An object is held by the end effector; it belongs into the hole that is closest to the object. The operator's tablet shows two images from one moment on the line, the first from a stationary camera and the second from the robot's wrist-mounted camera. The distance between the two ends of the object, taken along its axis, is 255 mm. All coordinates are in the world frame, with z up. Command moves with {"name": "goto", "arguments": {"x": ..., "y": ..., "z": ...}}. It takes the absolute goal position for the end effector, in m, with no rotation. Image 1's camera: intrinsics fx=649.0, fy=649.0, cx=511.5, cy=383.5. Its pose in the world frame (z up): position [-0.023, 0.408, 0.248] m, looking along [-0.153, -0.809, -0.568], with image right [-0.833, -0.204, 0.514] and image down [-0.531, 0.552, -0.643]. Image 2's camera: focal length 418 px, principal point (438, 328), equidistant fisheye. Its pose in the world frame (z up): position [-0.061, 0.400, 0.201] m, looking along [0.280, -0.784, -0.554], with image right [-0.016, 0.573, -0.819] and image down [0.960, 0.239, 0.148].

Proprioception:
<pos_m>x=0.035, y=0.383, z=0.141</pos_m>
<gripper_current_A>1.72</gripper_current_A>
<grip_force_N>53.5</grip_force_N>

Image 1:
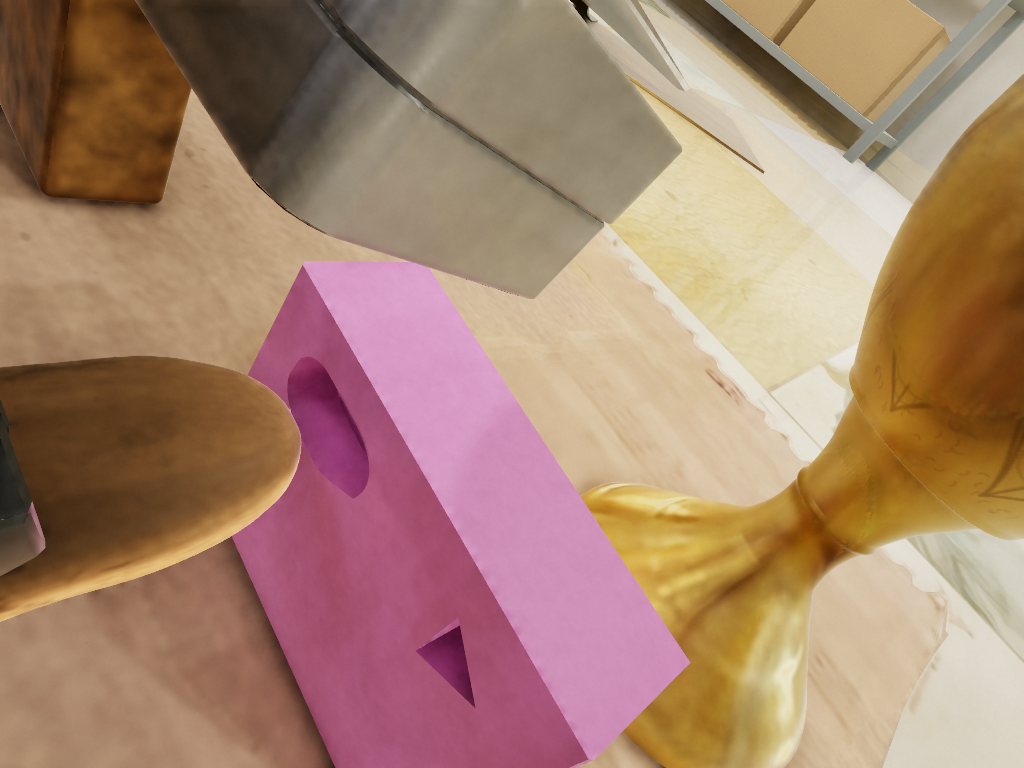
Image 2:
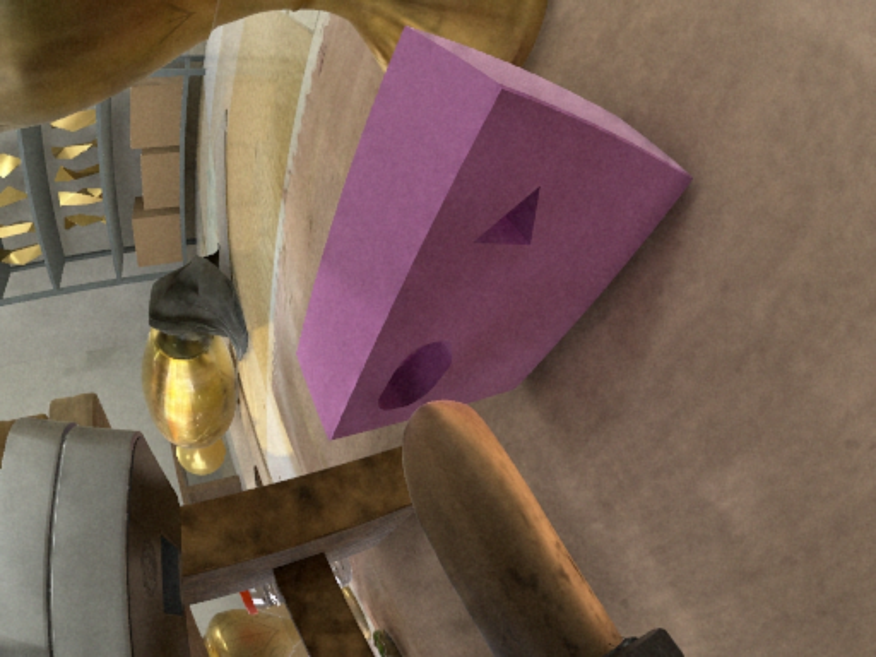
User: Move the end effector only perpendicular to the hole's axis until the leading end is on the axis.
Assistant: {"name": "goto", "arguments": {"x": 0.035, "y": 0.383, "z": 0.138}}
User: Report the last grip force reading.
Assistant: 53.5 N
